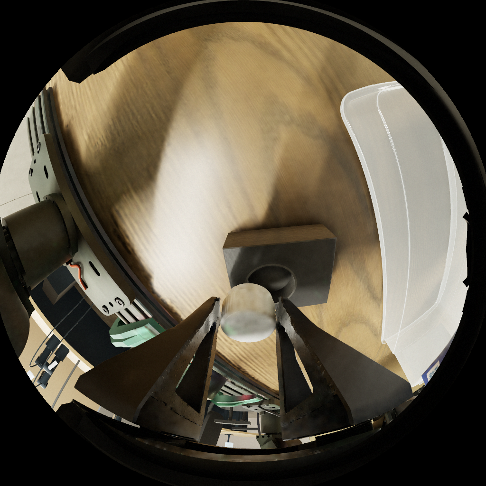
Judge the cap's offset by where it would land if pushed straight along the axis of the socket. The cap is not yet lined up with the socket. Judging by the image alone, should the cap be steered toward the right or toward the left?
Toward the right

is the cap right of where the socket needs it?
no

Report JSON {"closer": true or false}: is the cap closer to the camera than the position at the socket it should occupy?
{"closer": false}

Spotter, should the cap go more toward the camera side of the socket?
Yes

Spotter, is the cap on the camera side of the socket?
No
